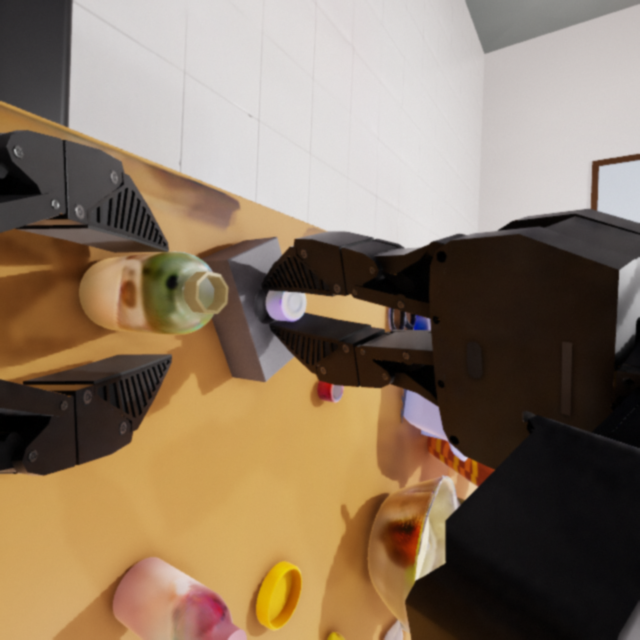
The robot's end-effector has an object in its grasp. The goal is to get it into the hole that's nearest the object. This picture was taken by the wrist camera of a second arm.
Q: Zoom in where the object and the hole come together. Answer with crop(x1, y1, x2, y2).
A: crop(230, 240, 330, 340)
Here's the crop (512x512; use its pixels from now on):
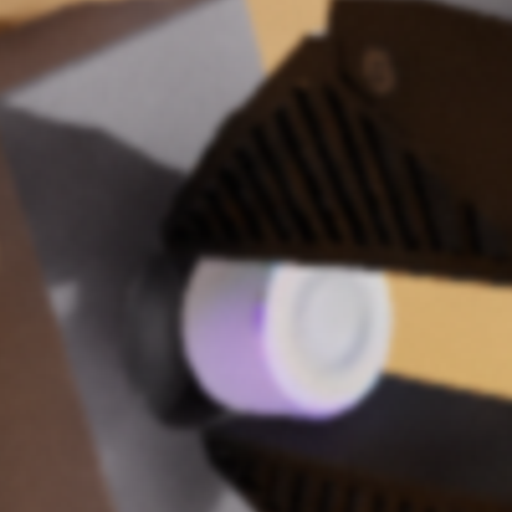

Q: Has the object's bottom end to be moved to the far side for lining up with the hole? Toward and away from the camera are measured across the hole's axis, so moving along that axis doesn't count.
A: No

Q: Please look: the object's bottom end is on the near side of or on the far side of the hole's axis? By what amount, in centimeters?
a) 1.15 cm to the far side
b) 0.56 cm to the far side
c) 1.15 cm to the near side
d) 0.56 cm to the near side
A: b

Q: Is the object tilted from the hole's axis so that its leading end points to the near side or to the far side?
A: Far side

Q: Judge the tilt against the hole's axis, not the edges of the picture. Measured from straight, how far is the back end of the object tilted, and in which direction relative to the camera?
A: 8.1°, toward the camera

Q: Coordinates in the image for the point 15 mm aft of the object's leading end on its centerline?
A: [329, 323]

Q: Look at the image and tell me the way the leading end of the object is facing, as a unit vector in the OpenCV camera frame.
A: [-0.74, -0.06, 0.67]

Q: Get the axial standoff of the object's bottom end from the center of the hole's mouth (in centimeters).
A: 0.50 cm

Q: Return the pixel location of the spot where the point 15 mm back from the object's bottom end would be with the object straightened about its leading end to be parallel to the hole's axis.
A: [341, 320]

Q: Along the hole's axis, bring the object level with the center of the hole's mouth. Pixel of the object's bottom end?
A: [216, 319]
